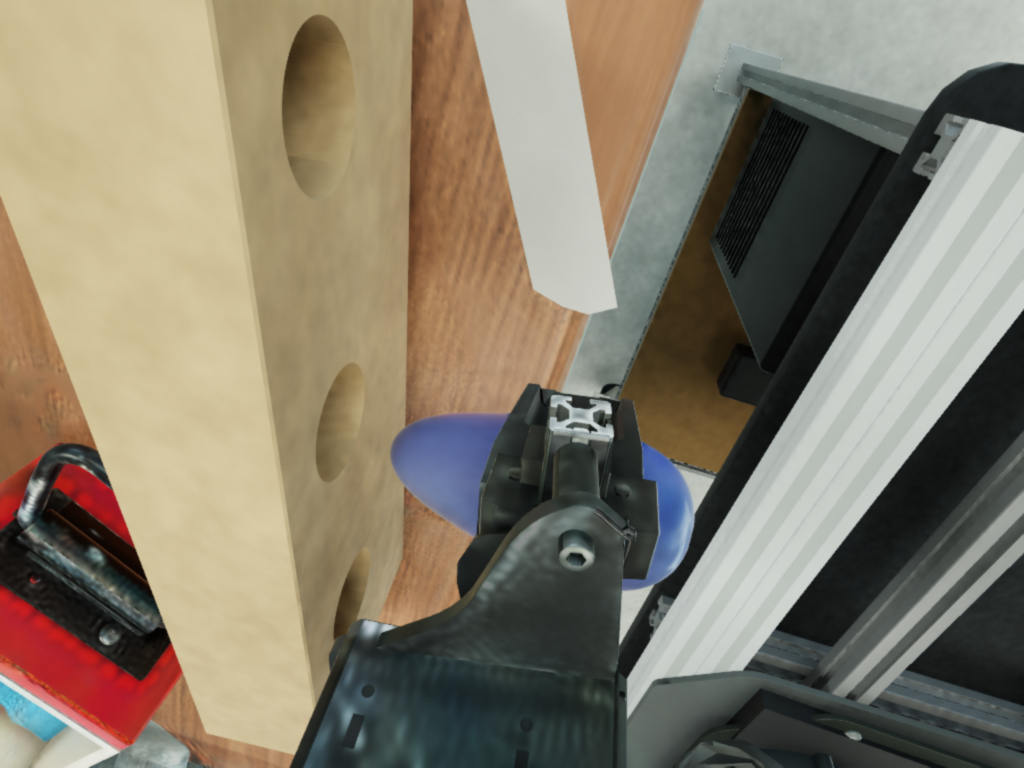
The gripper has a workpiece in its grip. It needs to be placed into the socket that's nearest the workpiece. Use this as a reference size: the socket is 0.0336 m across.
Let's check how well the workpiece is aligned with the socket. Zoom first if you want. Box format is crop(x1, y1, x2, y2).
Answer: crop(320, 90, 840, 610)
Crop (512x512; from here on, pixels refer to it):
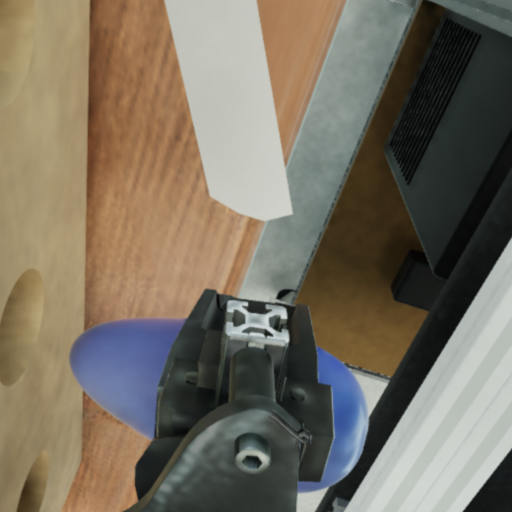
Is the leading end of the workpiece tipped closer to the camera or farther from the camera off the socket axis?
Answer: farther
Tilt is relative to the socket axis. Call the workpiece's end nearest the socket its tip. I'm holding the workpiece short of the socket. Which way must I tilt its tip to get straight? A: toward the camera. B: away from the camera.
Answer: A
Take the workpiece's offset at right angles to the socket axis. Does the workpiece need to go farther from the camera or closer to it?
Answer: Closer to the camera, by 3 mm.
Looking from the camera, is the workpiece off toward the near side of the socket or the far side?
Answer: Far side
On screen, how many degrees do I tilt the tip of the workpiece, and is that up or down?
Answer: 5°, down
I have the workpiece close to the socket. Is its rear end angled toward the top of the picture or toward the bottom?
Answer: Bottom
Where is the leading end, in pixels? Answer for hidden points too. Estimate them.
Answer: (73,349)
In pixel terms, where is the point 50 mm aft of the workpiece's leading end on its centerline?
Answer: (242,401)
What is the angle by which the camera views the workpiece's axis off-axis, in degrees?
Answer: 63 degrees
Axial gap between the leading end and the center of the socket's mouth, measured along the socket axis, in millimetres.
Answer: 15 mm
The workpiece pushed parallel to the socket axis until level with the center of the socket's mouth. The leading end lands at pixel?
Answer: (22,338)
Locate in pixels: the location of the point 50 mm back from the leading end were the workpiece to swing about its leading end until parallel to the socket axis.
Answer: (249,385)
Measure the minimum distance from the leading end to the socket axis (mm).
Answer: 4 mm
